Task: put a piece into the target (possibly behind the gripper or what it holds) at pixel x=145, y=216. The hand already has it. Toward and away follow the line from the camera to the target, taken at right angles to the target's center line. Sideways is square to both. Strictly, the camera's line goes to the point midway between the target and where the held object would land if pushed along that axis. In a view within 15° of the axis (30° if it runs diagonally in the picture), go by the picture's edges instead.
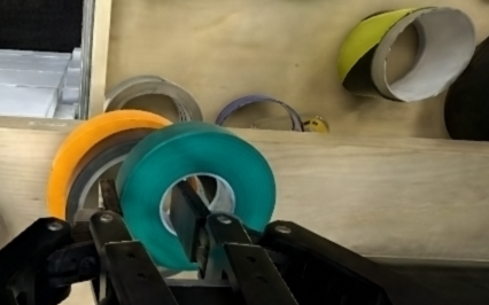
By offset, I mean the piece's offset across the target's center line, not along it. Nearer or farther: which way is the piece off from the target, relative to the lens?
Nearer
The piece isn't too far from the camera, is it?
No, it isn't.
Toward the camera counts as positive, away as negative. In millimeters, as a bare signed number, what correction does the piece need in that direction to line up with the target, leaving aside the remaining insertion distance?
-14.8
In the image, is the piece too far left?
No
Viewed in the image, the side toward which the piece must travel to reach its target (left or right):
Left
